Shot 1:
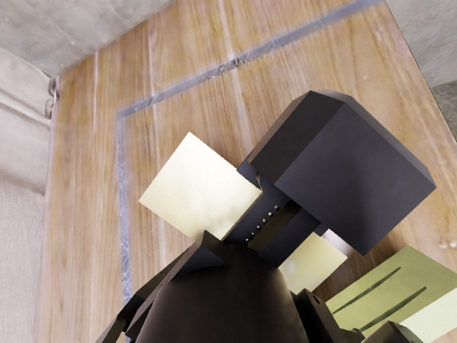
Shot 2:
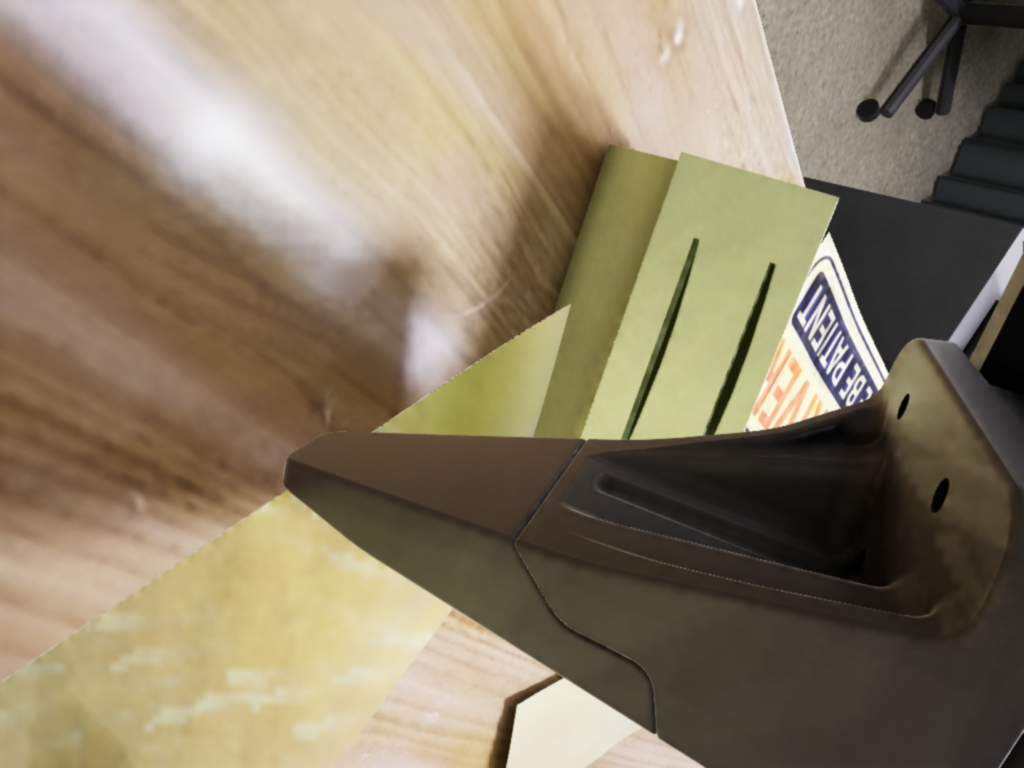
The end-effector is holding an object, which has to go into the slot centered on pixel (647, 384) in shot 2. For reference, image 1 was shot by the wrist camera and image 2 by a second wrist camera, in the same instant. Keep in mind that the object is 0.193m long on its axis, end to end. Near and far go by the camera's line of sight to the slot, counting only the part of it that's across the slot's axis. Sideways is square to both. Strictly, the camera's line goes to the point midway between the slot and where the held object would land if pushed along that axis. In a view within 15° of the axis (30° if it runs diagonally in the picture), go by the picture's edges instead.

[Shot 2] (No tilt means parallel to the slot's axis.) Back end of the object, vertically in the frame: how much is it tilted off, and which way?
8°, down

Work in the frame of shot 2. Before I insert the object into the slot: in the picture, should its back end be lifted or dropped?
Lifted

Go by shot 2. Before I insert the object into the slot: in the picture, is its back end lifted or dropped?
Dropped

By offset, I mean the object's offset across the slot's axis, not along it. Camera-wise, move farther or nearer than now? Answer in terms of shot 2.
Nearer

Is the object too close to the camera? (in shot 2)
No.
